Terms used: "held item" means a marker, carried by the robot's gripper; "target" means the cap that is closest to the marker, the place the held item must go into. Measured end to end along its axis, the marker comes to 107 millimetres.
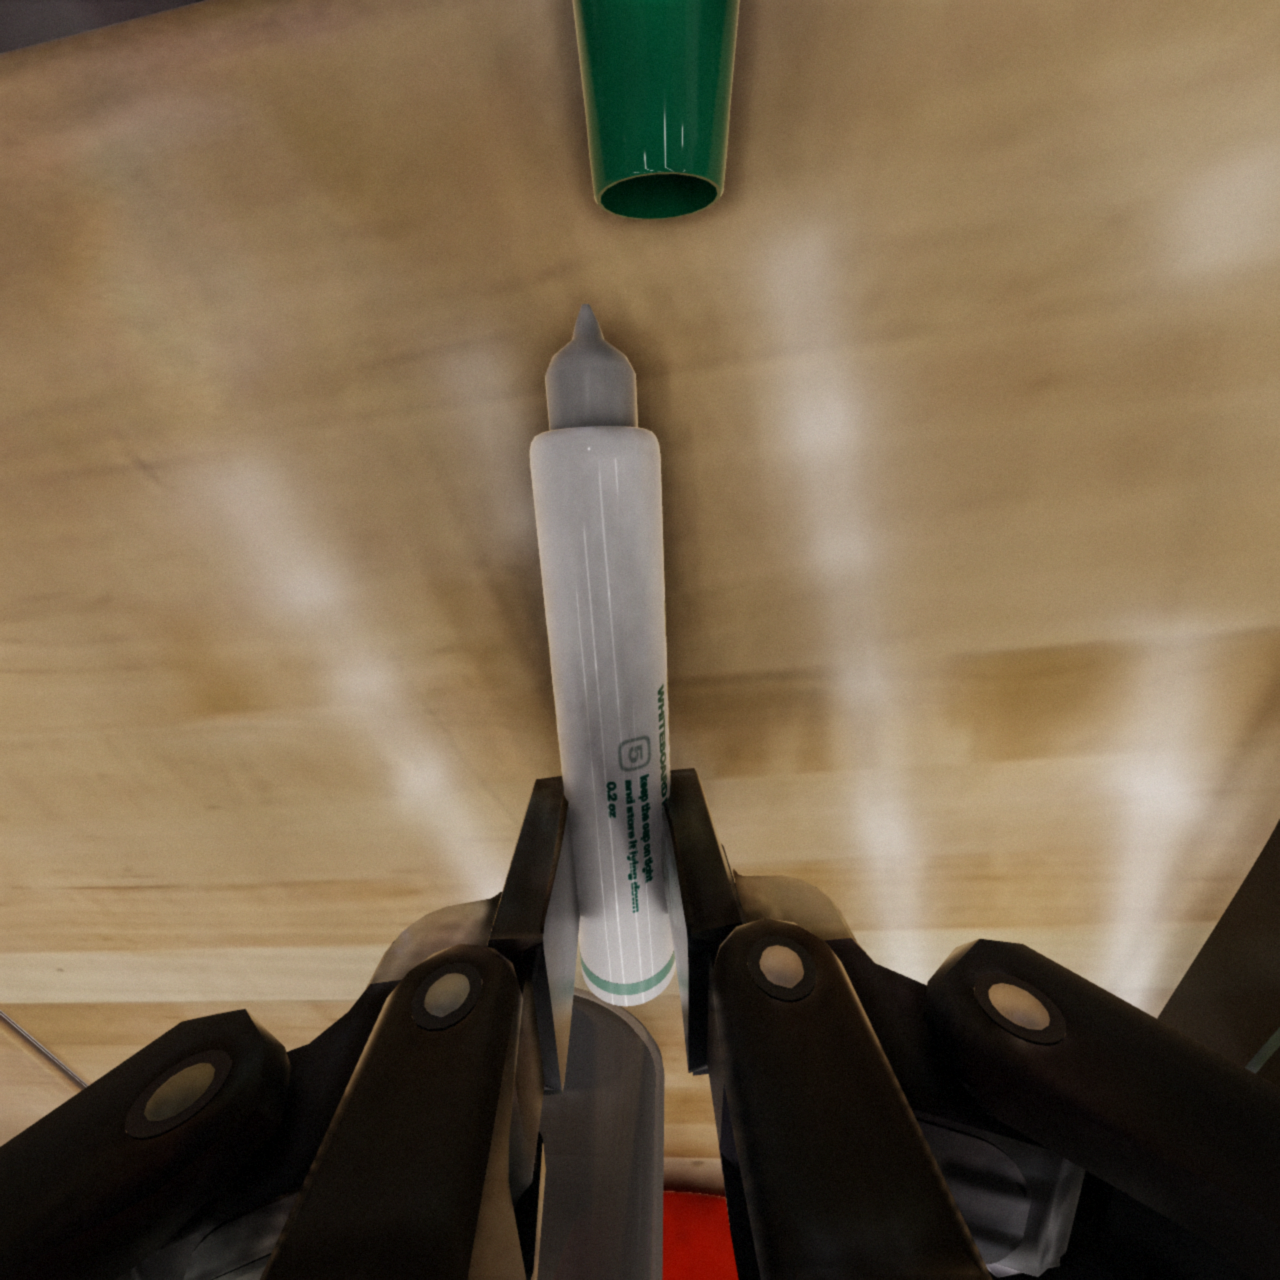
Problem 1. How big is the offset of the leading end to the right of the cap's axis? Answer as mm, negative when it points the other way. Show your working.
Leading end at [585, 305], cap at [658, 198]
Gap along the axis ≈ 10.3 mm
Pushed straight in, it lands at [578, 199]
Its miss has a component of 80.3 px to the left
Scale that way ≈ 8.53 px/mm
Offset = 80.3 / 8.53 = 9.4 mm
Answer: -9.4
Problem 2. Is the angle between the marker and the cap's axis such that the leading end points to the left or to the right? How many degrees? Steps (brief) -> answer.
Leading end at [585, 305]
50 mm back along its center line: [610, 677]
If it were straight, that would be at [609, 657]
The difference has a component of 2.1 px to the right
At about 6.17 px/mm, that's 2.1 / 6.17 = 0.3 mm
Its back end leans asin(0.3 / 50) = 0° that way
Answer: 0°
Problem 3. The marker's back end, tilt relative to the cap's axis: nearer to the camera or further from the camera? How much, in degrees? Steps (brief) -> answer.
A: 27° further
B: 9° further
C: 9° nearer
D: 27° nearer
Leading end at [585, 305]
50 mm back along its center line: [610, 677]
If it were straight, that would be at [609, 657]
The difference has a component of 23.7 px nearer to the camera
At about 2.98 px/mm, that's 23.7 / 2.98 = 8.0 mm
Its back end leans asin(8.0 / 50) = 9° that way, so its leading end points further from the camera
Answer: C
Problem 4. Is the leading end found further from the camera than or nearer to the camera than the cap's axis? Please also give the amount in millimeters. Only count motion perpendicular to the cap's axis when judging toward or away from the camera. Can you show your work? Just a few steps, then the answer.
Leading end at [585, 305], cap at [658, 198]
Gap along the axis ≈ 10.3 mm
Pushed straight in, it lands at [578, 199]
Its miss has a component of 1.9 px nearer to the camera
Scale that way ≈ 3.23 px/mm
Offset = 1.9 / 3.23 = 0.6 mm
Answer: 0.6 mm nearer
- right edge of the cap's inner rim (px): [717, 196]
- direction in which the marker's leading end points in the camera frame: [-0.04, -0.96, -0.28]
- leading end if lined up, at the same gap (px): [660, 303]
